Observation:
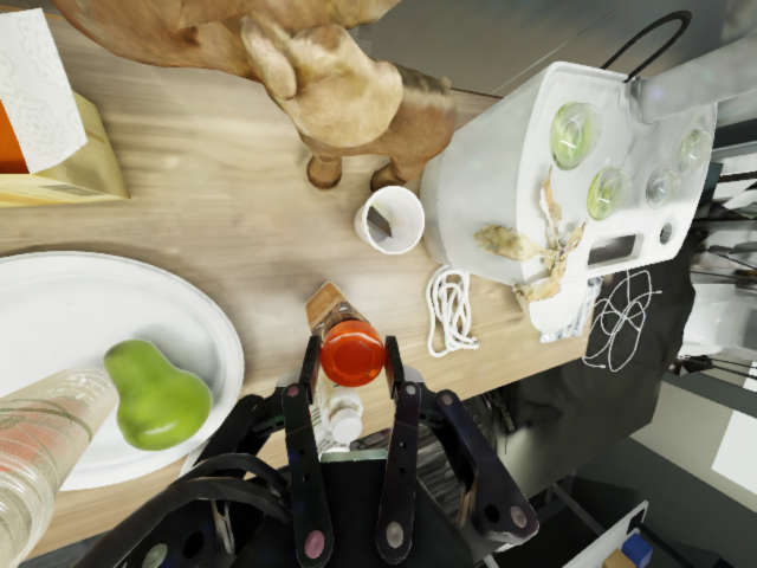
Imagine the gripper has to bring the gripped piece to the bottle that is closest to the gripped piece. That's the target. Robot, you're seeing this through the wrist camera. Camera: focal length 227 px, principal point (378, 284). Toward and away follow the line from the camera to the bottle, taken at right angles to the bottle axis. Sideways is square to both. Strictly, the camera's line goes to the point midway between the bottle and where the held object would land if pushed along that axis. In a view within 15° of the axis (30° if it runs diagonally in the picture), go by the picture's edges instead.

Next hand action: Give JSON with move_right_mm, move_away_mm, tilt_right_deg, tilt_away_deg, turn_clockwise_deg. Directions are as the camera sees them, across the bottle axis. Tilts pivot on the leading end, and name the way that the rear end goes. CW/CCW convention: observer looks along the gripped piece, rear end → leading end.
{"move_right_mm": 0.1, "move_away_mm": -0.8, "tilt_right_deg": 12, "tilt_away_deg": 6, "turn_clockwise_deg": 0}
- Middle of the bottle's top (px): (348, 340)
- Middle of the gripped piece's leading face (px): (353, 348)
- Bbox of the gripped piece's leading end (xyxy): [322, 320, 382, 375]
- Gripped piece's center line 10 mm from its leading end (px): (353, 355)
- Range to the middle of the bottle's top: 18.6 cm
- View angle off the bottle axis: 29°
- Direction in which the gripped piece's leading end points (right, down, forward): [-0.13, -0.21, 0.97]
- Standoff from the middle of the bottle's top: 12.8 mm
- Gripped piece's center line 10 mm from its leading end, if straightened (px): (356, 355)
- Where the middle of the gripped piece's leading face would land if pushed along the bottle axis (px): (349, 341)
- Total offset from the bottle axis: 0.8 mm
